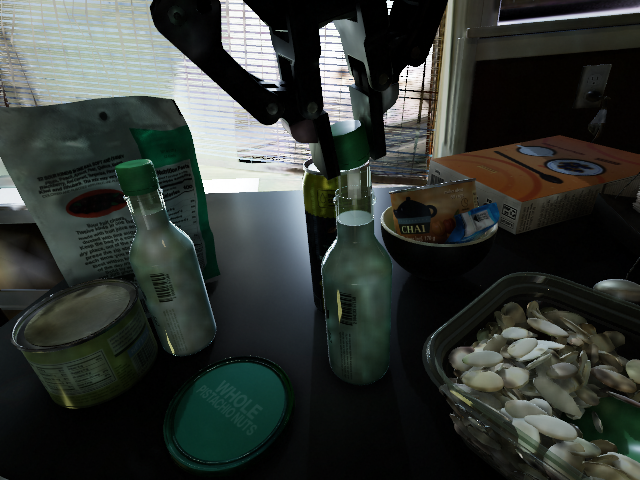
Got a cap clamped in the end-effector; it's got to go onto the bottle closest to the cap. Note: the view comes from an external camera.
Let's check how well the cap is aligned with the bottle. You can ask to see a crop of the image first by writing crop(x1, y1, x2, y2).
crop(300, 100, 400, 200)
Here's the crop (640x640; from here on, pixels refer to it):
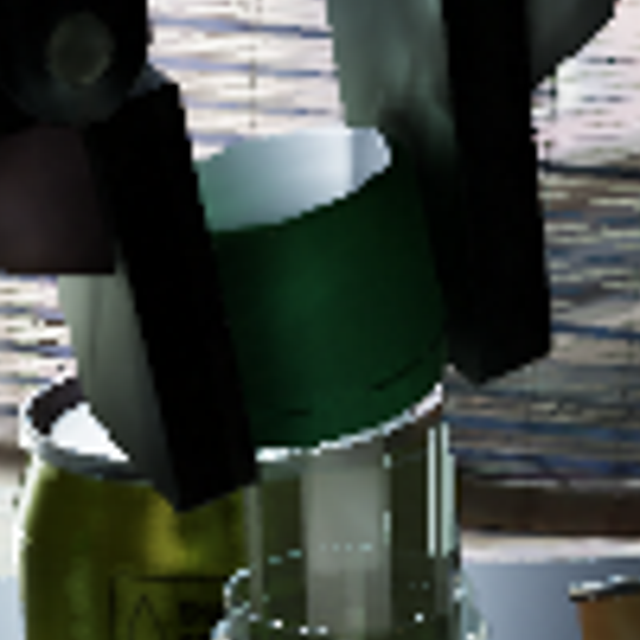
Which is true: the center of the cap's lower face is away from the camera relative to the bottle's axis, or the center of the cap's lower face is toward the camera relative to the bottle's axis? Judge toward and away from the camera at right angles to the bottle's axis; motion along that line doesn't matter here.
toward
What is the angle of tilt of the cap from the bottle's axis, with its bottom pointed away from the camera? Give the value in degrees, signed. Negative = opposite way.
9
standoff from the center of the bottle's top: 6 mm
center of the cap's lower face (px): (314, 388)
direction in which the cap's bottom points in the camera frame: [0.25, 0.78, 0.58]
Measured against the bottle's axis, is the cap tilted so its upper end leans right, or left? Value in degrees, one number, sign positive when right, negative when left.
-10
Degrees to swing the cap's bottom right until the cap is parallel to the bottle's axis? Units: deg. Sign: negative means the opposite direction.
-10
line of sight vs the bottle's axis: 73°
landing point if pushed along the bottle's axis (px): (316, 451)
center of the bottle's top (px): (344, 439)
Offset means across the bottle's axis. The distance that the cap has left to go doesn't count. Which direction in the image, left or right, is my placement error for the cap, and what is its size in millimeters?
Left, 3 mm
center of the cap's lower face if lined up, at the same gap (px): (342, 376)
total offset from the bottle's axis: 4 mm
